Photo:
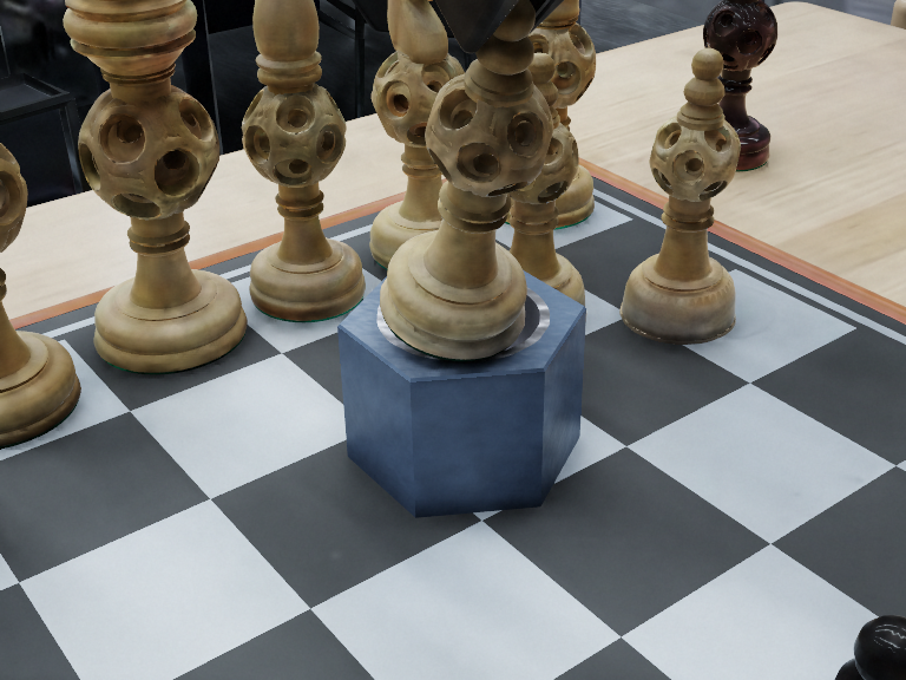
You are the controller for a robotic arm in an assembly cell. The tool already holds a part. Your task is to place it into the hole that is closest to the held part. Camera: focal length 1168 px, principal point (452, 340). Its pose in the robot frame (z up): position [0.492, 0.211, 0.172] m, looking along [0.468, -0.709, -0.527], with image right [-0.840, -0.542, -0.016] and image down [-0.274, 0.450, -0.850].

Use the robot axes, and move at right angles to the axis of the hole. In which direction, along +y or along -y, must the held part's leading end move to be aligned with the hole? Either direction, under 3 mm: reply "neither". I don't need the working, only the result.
-y
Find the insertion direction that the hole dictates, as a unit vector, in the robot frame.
[0.00, 0.00, -1.00]
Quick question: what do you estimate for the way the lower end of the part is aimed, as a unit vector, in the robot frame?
[0.25, -0.11, -0.96]
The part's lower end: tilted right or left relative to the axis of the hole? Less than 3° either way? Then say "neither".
Left
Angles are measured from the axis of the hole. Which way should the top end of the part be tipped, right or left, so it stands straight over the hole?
It should be tipped left.
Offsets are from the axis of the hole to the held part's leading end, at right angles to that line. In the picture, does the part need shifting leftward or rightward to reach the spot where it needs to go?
It needs shifting rightward.
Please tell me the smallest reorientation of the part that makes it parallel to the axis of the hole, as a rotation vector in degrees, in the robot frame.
[6, 15, 0]
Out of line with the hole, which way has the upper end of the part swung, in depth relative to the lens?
Toward the lens
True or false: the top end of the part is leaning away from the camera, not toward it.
False
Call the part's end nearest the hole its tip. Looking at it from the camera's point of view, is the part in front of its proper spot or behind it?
front
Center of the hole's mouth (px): (463, 314)
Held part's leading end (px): (451, 309)
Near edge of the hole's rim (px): (464, 357)
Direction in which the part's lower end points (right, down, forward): [-0.14, 0.70, 0.70]
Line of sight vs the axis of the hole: 59°
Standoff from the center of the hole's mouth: 5.1 mm
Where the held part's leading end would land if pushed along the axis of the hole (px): (452, 332)
